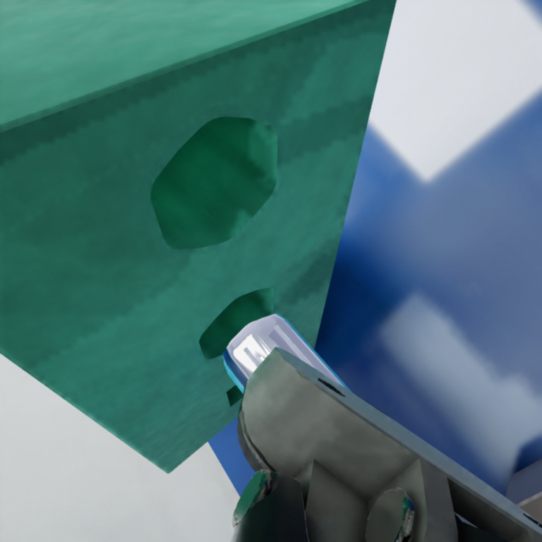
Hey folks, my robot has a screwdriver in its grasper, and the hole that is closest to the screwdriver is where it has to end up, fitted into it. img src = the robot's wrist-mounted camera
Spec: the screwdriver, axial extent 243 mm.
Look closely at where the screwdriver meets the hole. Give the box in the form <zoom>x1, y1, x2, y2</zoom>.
<zoom>170, 260, 310, 400</zoom>
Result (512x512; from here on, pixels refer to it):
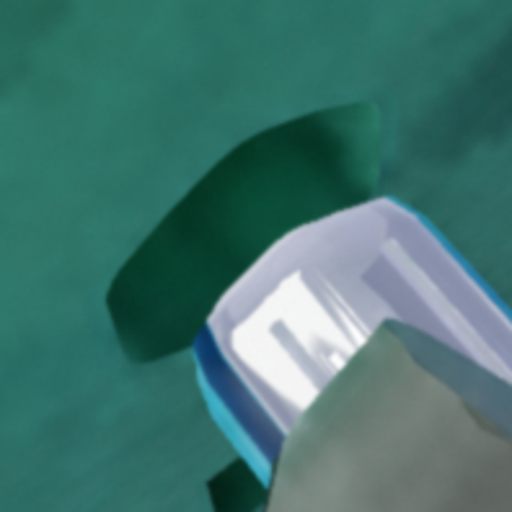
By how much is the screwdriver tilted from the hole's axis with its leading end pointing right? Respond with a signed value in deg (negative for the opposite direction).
2
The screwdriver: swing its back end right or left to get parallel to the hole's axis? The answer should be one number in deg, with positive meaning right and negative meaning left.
2
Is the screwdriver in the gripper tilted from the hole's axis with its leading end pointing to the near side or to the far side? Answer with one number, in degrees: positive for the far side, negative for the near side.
-3
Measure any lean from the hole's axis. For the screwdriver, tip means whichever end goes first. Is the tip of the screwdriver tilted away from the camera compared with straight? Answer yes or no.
no
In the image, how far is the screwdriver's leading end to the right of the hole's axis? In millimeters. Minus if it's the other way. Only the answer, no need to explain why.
-0.3
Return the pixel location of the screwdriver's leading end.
[282, 272]
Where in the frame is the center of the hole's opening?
[254, 234]
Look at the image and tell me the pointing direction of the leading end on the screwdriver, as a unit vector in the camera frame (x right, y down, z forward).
[-0.63, -0.67, 0.40]
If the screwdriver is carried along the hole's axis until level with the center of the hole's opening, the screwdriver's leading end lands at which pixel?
[249, 235]
